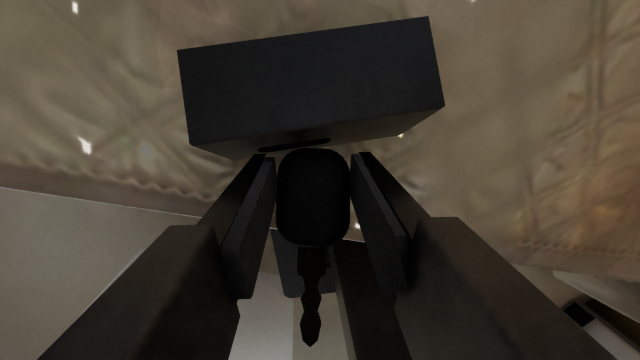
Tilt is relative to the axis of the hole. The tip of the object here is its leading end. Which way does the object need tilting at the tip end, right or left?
Left

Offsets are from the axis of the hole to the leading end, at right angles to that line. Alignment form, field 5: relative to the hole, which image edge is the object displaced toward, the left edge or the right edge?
Right edge

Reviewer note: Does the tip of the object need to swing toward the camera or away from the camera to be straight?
The tip needs to swing 5° toward the camera.

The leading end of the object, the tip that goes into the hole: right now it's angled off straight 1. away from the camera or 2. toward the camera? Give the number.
1
